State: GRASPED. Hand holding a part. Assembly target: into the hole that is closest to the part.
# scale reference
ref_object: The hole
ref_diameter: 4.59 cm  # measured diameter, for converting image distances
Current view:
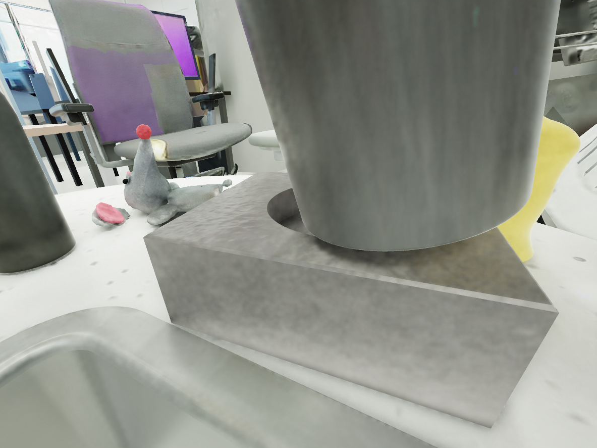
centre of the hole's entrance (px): (343, 202)
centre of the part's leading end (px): (396, 194)
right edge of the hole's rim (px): (431, 207)
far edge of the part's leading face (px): (391, 163)
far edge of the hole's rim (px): (350, 181)
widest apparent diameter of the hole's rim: 165 px
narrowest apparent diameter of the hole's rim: 58 px
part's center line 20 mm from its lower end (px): (386, 98)
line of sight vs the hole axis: 70°
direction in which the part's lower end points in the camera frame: [0.31, 0.83, 0.46]
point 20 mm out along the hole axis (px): (348, 130)
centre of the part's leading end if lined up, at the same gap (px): (345, 177)
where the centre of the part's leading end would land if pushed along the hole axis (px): (391, 226)
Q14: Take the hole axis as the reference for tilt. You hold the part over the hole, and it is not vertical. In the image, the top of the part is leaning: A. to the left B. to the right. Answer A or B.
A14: A
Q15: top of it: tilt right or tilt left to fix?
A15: right
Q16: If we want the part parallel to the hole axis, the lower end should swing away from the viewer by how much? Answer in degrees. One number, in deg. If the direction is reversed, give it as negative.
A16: -6
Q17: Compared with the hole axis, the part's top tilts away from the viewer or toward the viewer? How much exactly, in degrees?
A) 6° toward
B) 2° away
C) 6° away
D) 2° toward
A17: A
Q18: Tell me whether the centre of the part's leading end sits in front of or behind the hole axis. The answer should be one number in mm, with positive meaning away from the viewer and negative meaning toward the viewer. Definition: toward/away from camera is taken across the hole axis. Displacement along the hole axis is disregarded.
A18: -13.7
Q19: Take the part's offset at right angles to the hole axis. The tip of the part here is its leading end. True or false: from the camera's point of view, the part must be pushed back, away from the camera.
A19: True
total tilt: 15°
